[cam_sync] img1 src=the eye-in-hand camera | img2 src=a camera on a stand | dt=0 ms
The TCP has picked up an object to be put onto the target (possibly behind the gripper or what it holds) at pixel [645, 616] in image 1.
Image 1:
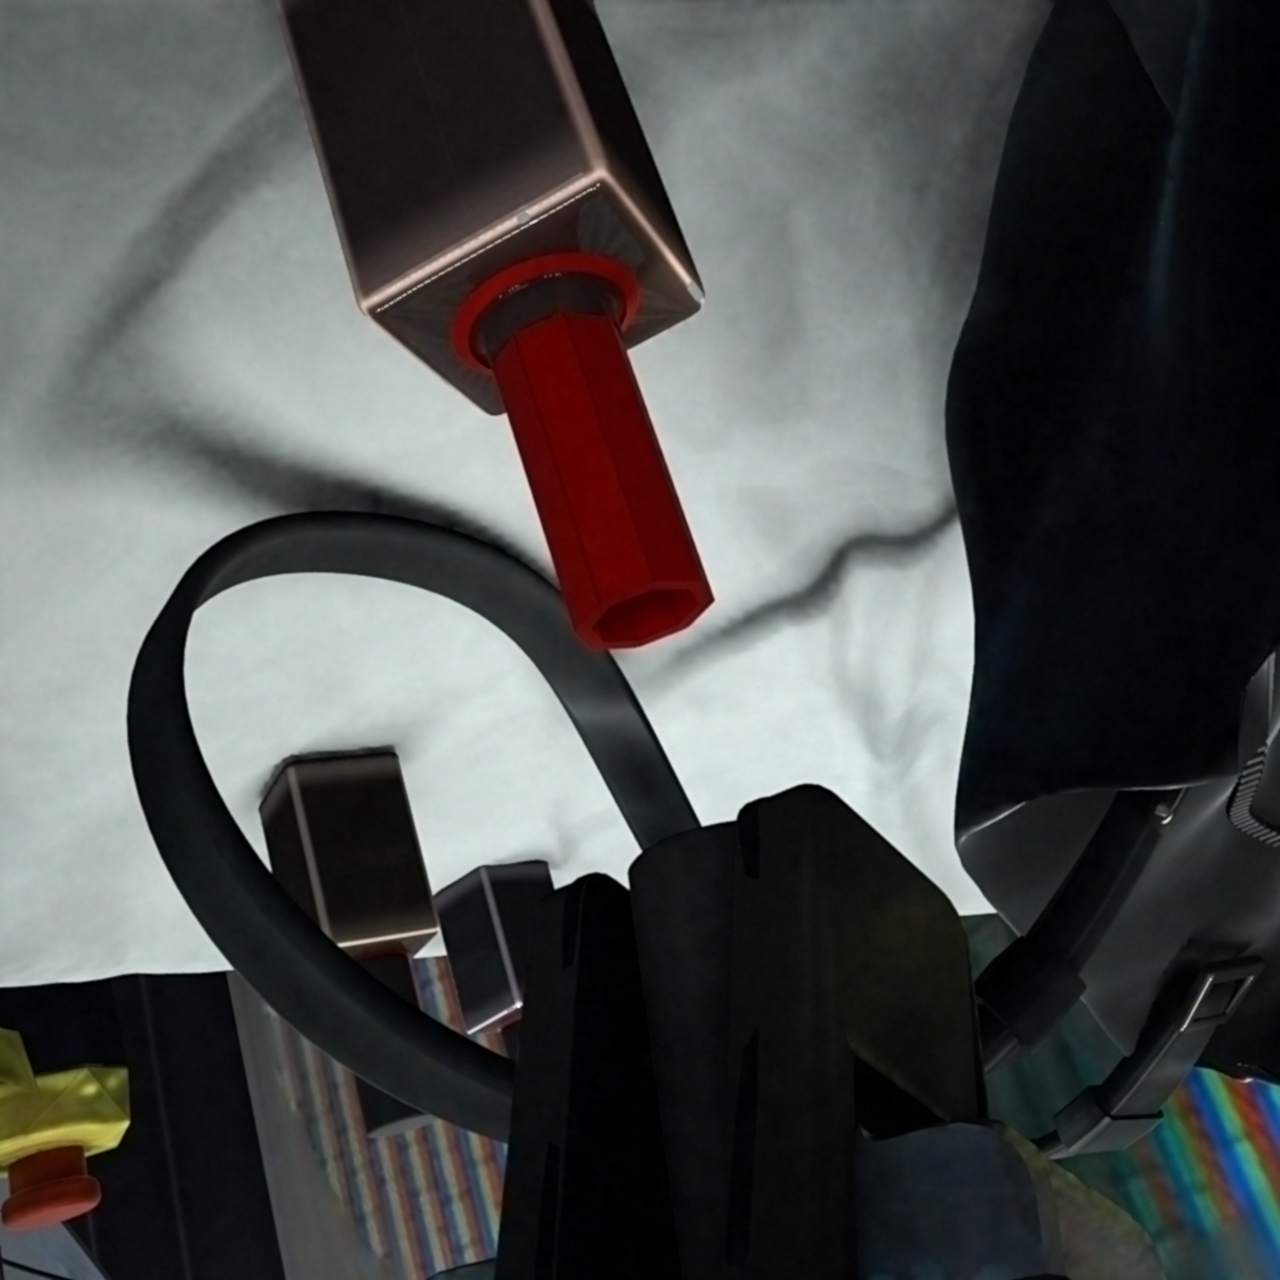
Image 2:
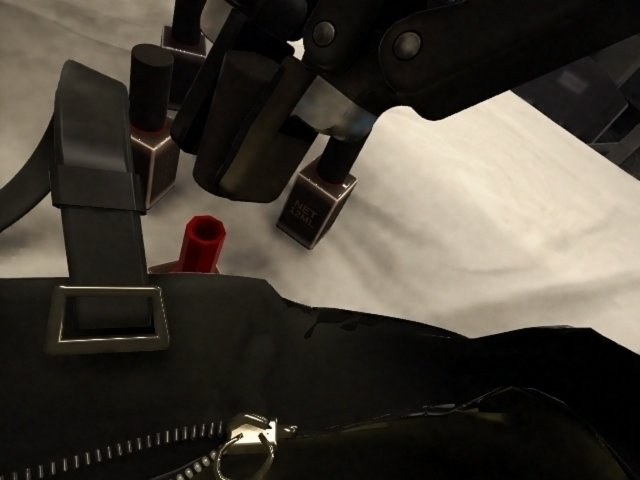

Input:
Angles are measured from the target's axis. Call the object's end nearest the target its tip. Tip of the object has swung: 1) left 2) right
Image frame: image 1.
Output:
2

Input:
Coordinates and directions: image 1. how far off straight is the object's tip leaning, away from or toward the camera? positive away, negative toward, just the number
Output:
+5.2°

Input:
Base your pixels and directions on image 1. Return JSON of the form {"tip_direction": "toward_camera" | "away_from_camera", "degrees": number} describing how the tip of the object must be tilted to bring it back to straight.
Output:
{"tip_direction": "toward_camera", "degrees": 5.2}
